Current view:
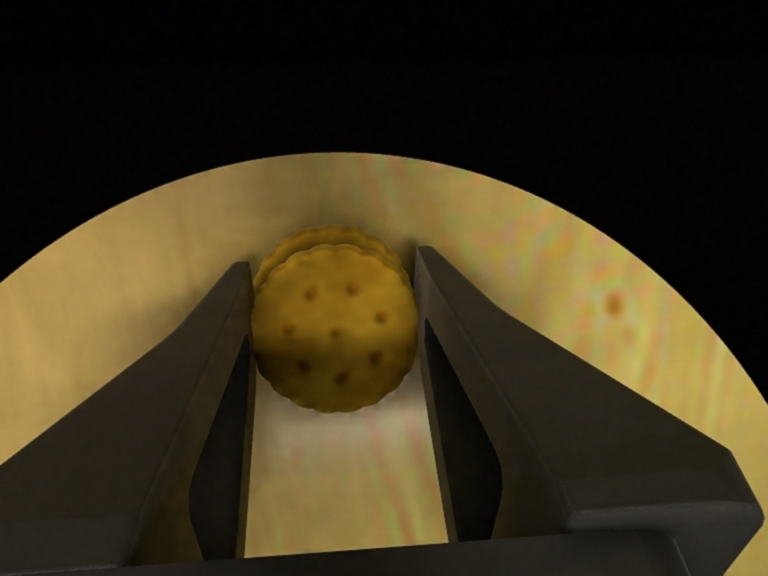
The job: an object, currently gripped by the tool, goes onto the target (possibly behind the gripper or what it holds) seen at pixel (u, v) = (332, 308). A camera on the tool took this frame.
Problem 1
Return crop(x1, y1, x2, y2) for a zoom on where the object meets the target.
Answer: crop(170, 180, 470, 480)
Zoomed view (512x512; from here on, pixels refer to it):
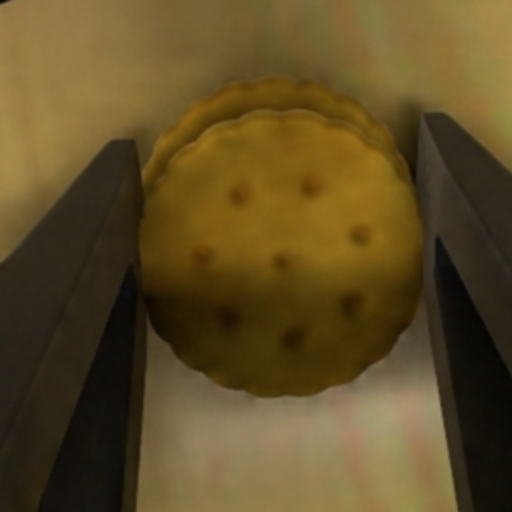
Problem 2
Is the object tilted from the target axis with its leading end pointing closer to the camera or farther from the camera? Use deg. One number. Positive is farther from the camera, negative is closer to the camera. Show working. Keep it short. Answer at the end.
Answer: If it were straight, the object would be seen about 19° from end-on
It's seen about 15° from end-on
Its tail end leans 19 - 15 = 4° closer to the camera, so its leading end points farther from the camera
Answer: 4
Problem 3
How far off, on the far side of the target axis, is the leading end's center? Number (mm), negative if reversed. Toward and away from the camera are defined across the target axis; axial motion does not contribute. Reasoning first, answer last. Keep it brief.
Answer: Leading end at [283, 249], target at [278, 219]
Gap along the axis ≈ 3.7 mm
Pushed straight on, it lands at [282, 239]
Its miss has a component of 20.3 px farther from the camera
Scale that way ≈ 7.72 px/mm
Offset = 20.3 / 7.72 = 2.6 mm
Answer: 2.6
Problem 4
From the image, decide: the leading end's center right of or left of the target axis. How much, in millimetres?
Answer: 0.2 mm right
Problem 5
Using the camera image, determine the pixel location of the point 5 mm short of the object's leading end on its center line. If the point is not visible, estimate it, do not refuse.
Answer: [285, 260]
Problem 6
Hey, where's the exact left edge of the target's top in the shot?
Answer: [137, 235]
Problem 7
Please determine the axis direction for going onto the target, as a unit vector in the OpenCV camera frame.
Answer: [-0.10, -0.27, 0.96]
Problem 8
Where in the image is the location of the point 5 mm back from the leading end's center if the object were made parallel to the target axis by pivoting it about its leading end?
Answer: [284, 263]
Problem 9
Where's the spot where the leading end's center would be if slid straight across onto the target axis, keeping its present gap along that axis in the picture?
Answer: [279, 228]
